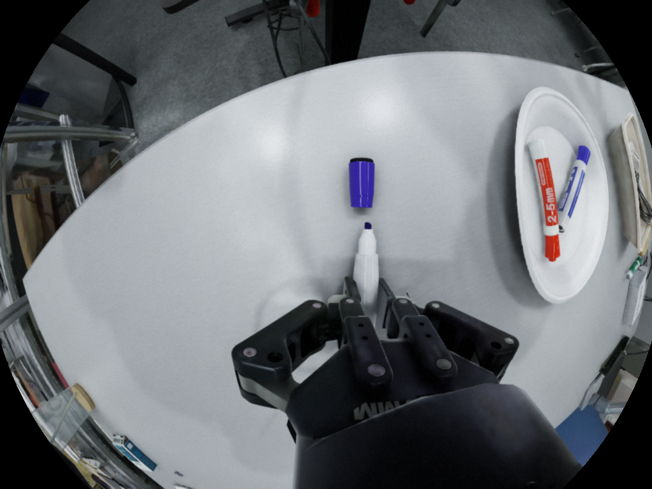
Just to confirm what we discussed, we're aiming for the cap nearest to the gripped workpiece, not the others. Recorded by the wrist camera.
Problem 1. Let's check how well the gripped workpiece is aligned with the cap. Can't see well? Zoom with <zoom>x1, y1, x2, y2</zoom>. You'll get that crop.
<zoom>300, 200, 400, 300</zoom>
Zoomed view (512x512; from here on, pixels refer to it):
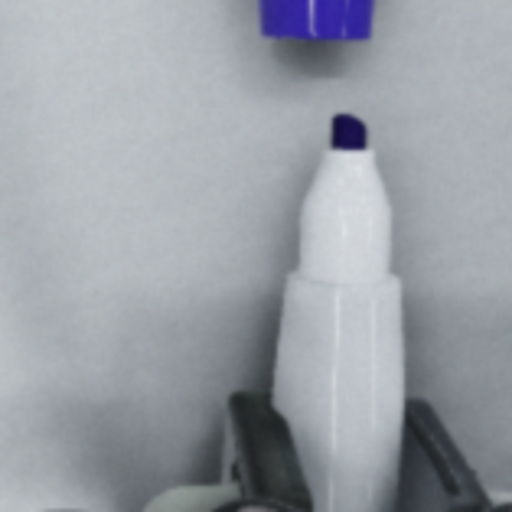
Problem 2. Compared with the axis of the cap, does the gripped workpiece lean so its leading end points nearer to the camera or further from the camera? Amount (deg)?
Further, 1 degree
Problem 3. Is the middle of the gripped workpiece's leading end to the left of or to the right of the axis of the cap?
Right
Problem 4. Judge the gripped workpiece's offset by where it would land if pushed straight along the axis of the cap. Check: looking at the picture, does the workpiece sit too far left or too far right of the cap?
Too far right
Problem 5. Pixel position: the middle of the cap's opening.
(315, 39)
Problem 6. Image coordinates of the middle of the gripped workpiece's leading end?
(346, 113)
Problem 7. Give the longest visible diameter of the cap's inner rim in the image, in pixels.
95 px
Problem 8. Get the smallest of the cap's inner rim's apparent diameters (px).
1 px
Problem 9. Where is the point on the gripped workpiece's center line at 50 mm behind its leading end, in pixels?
(330, 478)
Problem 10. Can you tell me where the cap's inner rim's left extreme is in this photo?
(267, 38)
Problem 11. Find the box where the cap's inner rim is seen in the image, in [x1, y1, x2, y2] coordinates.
[268, 37, 363, 40]
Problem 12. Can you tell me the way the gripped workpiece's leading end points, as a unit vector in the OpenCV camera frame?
[0.02, -0.99, -0.14]
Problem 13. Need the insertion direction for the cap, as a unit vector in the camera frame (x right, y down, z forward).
[0.01, -0.99, -0.14]
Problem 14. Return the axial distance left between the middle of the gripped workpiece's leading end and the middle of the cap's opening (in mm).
9.7 mm
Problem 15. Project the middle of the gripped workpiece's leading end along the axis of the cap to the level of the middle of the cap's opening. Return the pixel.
(348, 39)
